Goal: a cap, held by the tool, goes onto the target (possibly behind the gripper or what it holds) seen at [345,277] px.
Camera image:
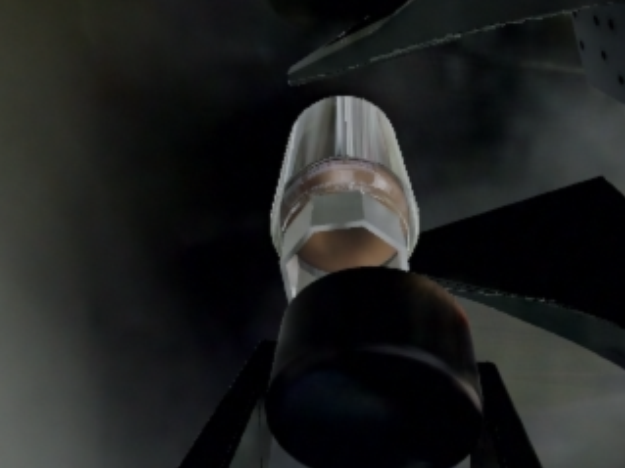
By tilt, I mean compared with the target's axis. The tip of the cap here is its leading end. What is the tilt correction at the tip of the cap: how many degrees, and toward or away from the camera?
6° away from the camera
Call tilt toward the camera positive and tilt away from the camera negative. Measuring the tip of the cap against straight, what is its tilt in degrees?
+6°
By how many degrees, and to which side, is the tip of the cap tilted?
5° to the right
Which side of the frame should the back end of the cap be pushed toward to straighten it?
Right
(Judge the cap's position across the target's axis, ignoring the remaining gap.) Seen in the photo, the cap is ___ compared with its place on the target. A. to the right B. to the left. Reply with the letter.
A
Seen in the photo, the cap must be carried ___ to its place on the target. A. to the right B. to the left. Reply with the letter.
B
